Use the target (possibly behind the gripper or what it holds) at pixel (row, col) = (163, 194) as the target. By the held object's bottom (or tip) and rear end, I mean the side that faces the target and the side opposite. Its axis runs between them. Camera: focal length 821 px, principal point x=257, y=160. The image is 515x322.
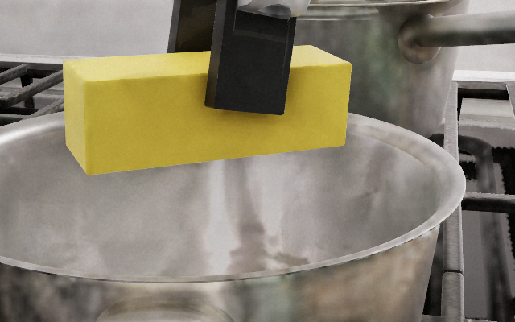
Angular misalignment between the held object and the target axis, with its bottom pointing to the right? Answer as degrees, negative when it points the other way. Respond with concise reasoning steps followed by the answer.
Bottom at x=208, y=145
10 mm back along its center line: x=209, y=114
If it were straight, that would be at x=208, y=113
The difference has a component of 1.4 px to the right
At about 3.37 px/mm, that's 1.4 / 3.37 = 0.4 mm
Its rear end leans asin(0.4 / 10) = 2° that way, so its bottom points to the left
Answer: -2
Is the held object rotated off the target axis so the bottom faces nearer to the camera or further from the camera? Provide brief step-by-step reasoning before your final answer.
If it were straight, the held object would be seen about 73° from end-on
It's seen about 71° from end-on
Its rear end leans 73 - 71 = 2° nearer to the camera, so its bottom points further from the camera
Answer: further
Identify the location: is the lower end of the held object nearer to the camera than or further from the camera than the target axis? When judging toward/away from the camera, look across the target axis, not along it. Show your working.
Bottom at x=208, y=145, target at x=194, y=163
Gap along the axis ≈ 2.7 mm
Pushed straight in, it lands at x=208, y=154
Its miss has a component of 8.7 px further from the camera
Scale that way ≈ 1.02 px/mm
Offset = 8.7 / 1.02 = 8.5 mm
Answer: further
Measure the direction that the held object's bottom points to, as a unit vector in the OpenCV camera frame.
[-0.04, 0.94, 0.35]
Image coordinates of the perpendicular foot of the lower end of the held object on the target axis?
x=194, y=154
